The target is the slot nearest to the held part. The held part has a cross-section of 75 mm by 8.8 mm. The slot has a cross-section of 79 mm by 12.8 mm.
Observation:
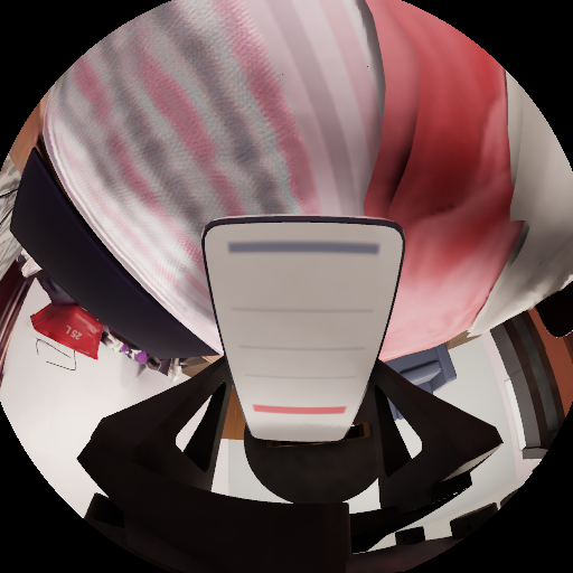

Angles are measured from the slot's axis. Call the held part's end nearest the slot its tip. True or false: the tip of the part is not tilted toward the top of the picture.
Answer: True

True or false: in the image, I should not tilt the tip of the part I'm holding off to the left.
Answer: True

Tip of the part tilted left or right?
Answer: Left

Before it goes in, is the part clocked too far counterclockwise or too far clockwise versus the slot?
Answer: clockwise

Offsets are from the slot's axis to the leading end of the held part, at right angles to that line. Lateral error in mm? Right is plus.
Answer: -15 mm

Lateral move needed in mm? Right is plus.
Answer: 15 mm

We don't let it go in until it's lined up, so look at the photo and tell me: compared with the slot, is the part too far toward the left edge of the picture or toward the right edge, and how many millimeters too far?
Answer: Toward the left edge, 15 mm
